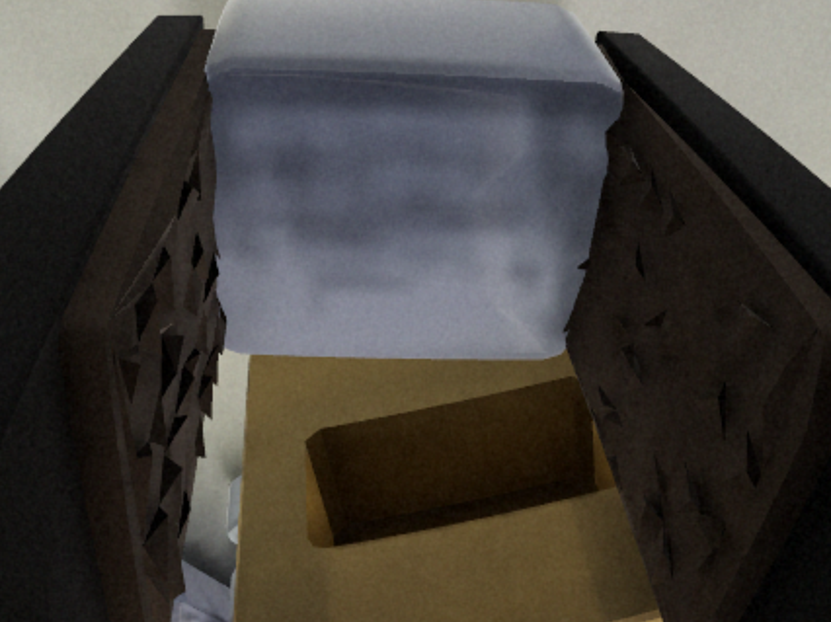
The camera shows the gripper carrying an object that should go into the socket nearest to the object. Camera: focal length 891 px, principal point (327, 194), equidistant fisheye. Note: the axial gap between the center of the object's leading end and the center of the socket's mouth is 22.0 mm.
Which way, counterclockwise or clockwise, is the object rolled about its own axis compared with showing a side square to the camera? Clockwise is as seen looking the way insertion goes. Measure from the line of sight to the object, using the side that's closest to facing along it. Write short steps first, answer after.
Across its leading end, its midline runs from (224, 298) to (548, 306)
Square to the camera, that would run from (226, 288) to (551, 316)
So it's rolled about 6° counterclockwise
Final answer: Counterclockwise
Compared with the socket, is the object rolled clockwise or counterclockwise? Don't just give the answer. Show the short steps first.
Across its leading end, its midline runs from (224, 298) to (548, 306)
Matched to the socket, that would run from (223, 304) to (546, 300)
So it's rolled about 3° clockwise
Final answer: Clockwise
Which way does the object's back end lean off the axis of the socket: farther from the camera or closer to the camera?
Closer
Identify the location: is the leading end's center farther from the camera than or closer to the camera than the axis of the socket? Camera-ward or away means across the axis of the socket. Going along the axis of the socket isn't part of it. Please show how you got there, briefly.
Leading end at (388, 303), socket at (459, 457)
Gap along the axis ≈ 22.0 mm
Pushed straight in, it lands at (423, 474)
Its miss has a component of 10.0 px closer to the camera
Scale that way ≈ 6.11 px/mm
Offset = 10.0 / 6.11 = 1.6 mm
Final answer: Closer
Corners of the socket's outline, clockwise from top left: (304, 431), (585, 372), (638, 481), (307, 551)
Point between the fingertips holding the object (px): (396, 164)
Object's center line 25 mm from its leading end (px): (409, 55)
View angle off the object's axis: 52°
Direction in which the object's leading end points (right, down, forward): [-0.03, 0.85, 0.53]
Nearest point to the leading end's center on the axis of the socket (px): (430, 286)
